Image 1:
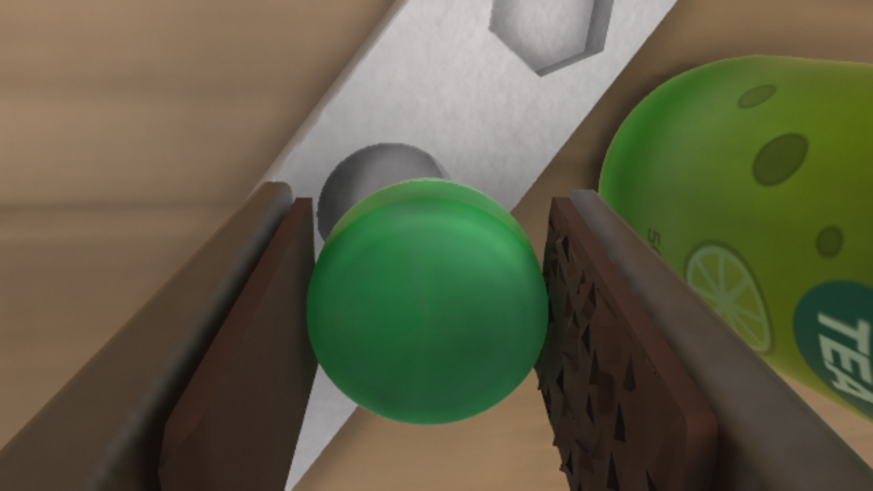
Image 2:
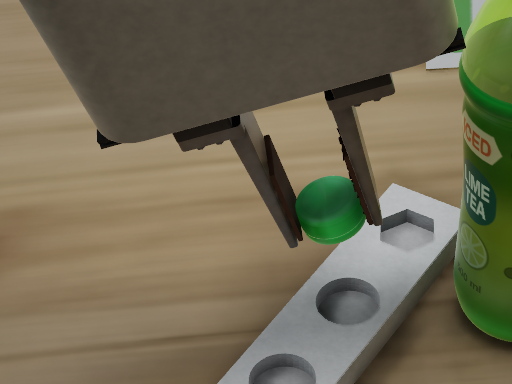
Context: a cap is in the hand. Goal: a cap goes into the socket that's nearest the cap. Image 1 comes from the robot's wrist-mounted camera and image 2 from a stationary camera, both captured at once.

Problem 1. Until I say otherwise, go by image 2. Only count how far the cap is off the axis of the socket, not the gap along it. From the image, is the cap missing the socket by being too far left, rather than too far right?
Yes
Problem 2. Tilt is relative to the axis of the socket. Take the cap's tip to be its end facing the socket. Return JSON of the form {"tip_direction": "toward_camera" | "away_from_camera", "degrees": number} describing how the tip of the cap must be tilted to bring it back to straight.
{"tip_direction": "toward_camera", "degrees": 2}
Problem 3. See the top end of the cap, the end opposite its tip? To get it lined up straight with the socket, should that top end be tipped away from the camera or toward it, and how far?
Away from the camera, 2 degrees.
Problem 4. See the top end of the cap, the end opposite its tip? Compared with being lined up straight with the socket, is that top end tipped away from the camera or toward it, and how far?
Toward the camera, 2 degrees.
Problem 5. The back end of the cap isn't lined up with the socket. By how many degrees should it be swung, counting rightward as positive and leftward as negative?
+14°
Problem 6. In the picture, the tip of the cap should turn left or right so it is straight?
left
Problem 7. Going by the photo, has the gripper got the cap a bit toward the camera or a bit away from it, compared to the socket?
A bit away from the camera, 2 mm.
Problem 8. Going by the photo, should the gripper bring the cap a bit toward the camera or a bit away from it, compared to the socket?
A bit toward the camera, 2 mm.
